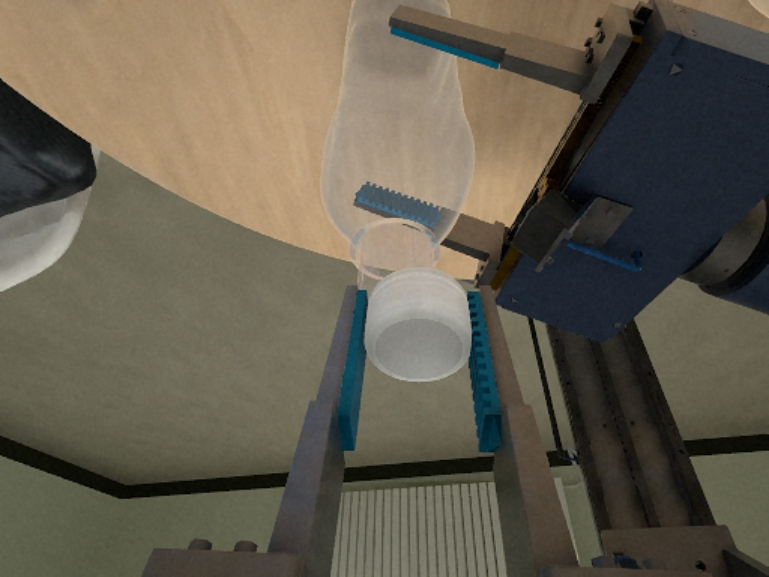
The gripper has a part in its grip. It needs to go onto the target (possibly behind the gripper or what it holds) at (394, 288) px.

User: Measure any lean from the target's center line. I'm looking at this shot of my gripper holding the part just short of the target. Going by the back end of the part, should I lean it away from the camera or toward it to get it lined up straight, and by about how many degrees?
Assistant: Away from the camera, 12°
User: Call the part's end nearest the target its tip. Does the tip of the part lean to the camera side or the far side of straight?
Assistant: It leans to the far side, by 12°.
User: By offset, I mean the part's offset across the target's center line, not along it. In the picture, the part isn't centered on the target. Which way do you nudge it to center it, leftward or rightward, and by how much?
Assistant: Leftward, 7.8 mm
